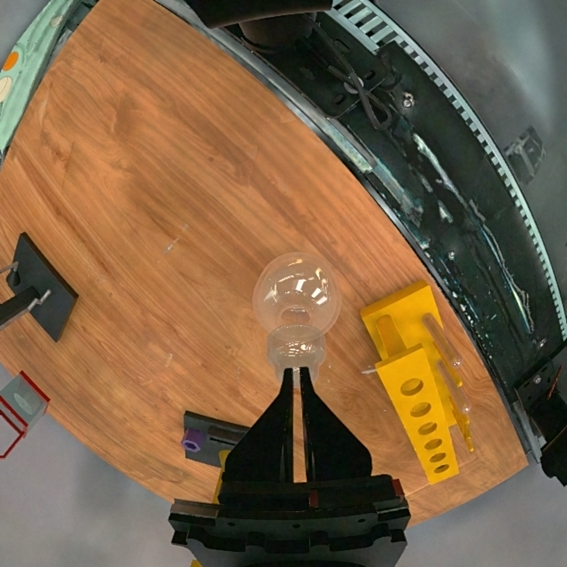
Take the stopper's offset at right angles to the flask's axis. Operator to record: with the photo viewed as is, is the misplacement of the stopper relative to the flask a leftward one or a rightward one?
Rightward
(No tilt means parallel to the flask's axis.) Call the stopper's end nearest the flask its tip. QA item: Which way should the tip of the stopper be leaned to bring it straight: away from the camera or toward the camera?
The tip should be leaned 22° away from the camera.
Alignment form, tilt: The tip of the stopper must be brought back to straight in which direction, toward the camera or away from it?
The tip must be brought back 22° away from the camera.
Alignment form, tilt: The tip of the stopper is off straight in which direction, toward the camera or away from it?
The tip is off straight by 22° toward the camera.
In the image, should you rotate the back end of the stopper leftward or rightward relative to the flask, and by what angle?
Leftward, 6°
